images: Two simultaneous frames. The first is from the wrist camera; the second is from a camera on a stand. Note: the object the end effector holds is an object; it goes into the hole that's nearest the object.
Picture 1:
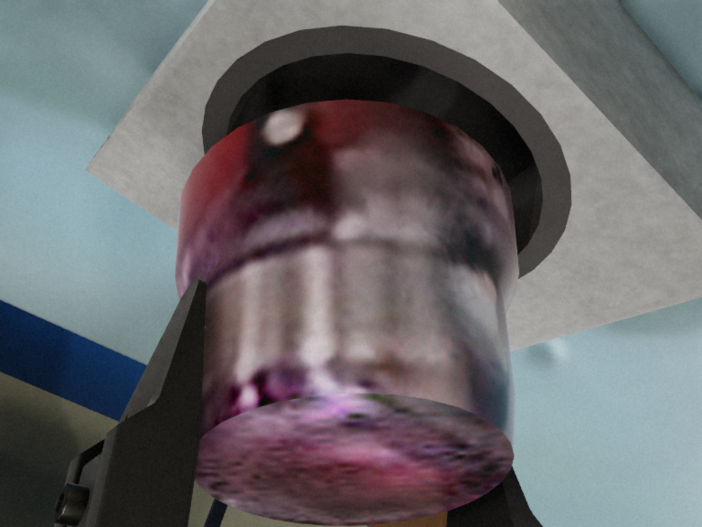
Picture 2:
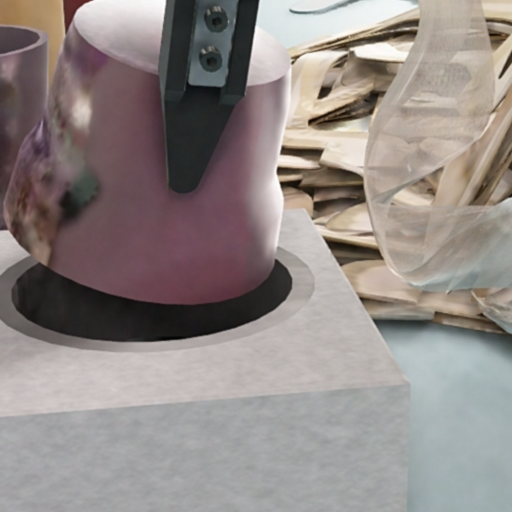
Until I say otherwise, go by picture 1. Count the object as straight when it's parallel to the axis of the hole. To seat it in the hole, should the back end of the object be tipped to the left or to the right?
left
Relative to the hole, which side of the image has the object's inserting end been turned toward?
Left
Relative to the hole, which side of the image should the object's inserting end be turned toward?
Right
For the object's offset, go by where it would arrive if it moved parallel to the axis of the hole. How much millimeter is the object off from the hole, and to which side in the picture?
3.7 mm to the left
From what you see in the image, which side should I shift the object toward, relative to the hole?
The right
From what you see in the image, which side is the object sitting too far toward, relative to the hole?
The left
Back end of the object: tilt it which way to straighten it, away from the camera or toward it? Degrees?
Away from the camera, 7.1°
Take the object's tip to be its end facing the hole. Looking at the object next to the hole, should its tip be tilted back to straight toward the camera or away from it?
Its tip should be tilted back toward the camera.
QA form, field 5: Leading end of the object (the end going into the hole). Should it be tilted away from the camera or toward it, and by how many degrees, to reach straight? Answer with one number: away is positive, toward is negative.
-7.1°
